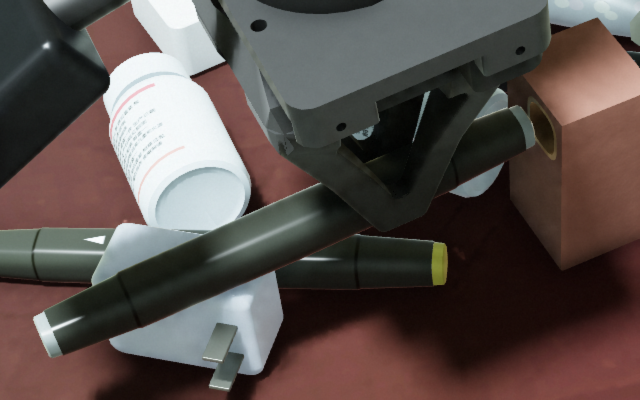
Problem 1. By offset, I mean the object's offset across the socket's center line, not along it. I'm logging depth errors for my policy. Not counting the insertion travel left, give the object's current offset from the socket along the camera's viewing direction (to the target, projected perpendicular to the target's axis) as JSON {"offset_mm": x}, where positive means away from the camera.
{"offset_mm": 1.9}
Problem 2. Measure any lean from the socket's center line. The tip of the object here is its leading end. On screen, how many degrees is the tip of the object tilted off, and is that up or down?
2°, up
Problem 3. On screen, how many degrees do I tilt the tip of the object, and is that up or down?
2°, down
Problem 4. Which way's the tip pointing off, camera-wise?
Toward the camera.
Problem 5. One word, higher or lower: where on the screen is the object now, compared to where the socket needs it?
higher
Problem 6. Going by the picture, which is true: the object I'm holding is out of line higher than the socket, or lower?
higher
